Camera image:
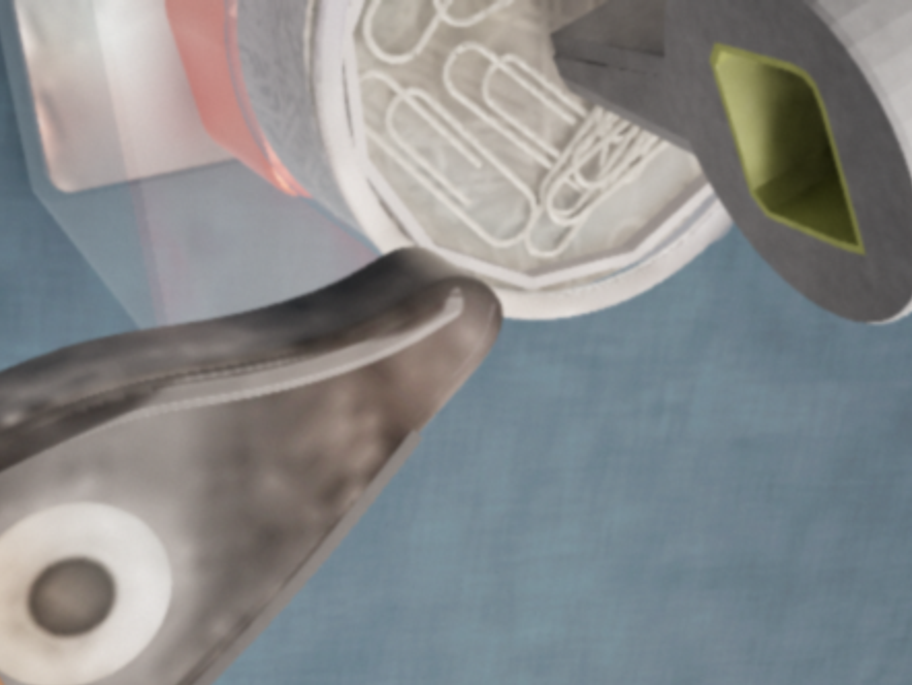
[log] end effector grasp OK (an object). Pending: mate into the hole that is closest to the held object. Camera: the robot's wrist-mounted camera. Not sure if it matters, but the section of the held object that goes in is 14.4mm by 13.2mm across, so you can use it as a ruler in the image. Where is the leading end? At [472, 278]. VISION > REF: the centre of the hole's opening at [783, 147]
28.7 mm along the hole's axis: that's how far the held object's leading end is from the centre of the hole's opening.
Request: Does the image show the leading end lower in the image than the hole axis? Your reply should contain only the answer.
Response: No

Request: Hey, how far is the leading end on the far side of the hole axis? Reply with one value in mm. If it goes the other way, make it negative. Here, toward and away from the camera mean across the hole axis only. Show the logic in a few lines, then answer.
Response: Leading end at [472, 278], hole at [783, 147]
Gap along the axis ≈ 28.7 mm
Pushed straight in, it lands at [742, 117]
Its miss has a component of 21.1 px further from the camera
Scale that way ≈ 5.15 px/mm
Offset = 21.1 / 5.15 = 4.1 mm
=> 4.1

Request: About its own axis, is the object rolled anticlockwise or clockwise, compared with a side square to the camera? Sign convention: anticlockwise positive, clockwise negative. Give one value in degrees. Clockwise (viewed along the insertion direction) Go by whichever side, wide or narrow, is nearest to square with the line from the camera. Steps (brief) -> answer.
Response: Across its leading end, its midline runs from [458, 251] to [485, 304]
Square to the camera, that would run from [452, 250] to [491, 306]
So it's rolled about 30° clockwise
=> -30

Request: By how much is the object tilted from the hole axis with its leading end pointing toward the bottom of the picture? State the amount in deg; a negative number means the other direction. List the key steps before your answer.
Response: Leading end at [472, 278]
30 mm back along its center line: [192, 480]
If it were straight, that would be at [175, 455]
The difference has a component of 30.6 px toward the bottom of the picture
At about 11.78 px/mm, that's 30.6 / 11.78 = 2.6 mm
Its rear end leans asin(2.6 / 30) = 5° that way, so its leading end points toward the top of the picture
=> -5

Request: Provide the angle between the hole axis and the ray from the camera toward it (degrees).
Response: 64

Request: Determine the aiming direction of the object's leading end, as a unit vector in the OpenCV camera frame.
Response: [0.80, -0.59, 0.10]
